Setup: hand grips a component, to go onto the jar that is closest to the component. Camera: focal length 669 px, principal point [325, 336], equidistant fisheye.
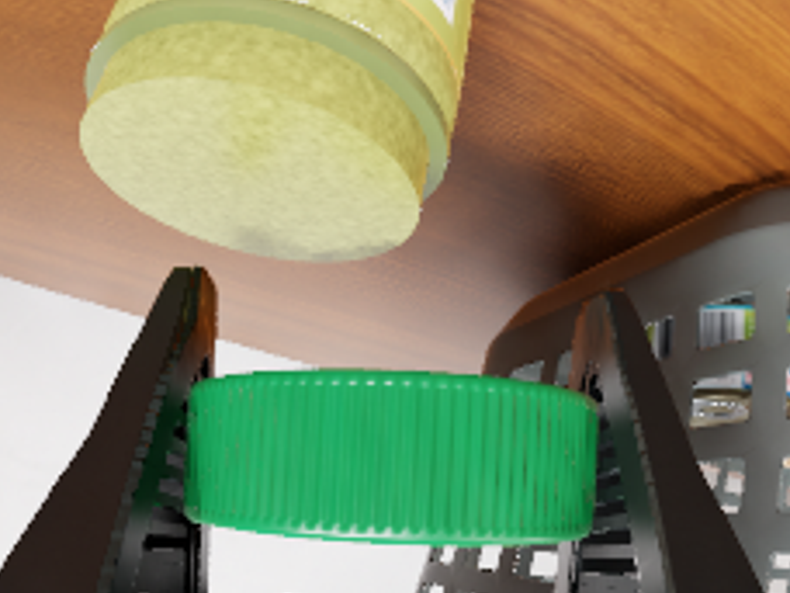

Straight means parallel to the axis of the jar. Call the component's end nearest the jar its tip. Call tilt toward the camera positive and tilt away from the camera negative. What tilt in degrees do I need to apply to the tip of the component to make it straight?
-3°
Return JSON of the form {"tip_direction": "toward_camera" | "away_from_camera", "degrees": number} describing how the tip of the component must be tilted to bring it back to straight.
{"tip_direction": "away_from_camera", "degrees": 3}
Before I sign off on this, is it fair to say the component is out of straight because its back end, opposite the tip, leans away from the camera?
Yes
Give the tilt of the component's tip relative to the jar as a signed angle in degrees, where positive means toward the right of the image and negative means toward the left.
-9°
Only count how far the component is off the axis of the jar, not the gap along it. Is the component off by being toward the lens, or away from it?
Away from the lens, 6.7 mm.
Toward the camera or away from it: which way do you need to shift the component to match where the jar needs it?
Toward
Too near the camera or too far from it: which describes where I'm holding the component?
Too far from it.
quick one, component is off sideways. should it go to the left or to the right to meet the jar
to the left
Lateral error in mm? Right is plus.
32.0 mm
